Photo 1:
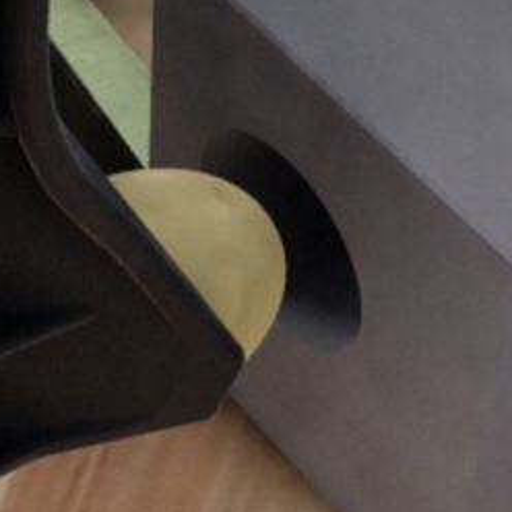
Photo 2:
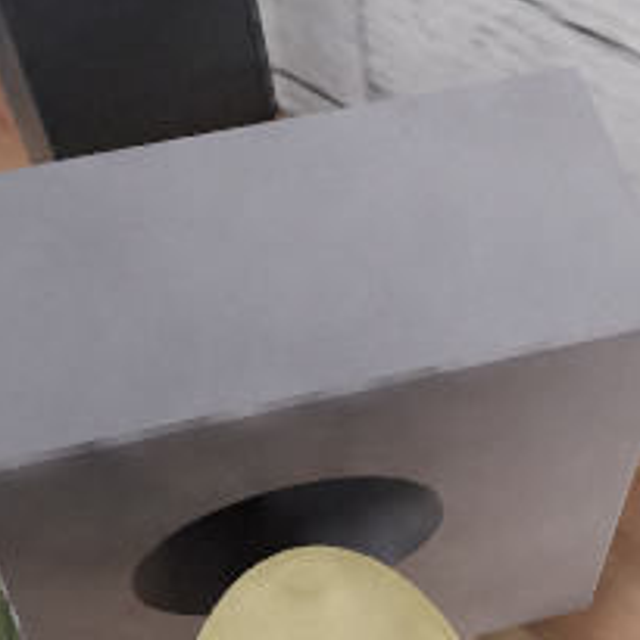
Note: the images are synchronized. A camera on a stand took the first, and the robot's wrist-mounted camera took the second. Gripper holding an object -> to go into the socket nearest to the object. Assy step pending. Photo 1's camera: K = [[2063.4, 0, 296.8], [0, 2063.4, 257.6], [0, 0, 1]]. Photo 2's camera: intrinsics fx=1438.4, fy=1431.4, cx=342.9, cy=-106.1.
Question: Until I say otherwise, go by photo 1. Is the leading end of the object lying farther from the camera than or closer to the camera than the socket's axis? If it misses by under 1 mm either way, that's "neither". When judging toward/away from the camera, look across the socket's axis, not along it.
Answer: closer

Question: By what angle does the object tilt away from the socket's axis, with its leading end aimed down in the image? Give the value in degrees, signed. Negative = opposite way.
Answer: 1

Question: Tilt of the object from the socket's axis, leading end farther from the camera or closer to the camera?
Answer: farther

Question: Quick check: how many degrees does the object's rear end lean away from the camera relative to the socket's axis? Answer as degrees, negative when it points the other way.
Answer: -3
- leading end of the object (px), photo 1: (265, 228)
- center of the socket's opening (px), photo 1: (278, 241)
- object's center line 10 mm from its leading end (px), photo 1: (206, 257)
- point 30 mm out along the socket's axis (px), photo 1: (100, 338)
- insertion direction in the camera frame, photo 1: [0.78, -0.43, 0.45]
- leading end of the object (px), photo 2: (292, 558)
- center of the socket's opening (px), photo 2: (290, 550)
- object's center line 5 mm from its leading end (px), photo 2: (302, 603)
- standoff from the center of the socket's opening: 2.5 mm
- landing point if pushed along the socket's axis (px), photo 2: (287, 536)
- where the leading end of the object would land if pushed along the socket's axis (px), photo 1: (279, 221)

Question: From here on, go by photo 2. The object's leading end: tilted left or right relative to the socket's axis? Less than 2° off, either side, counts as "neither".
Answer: neither
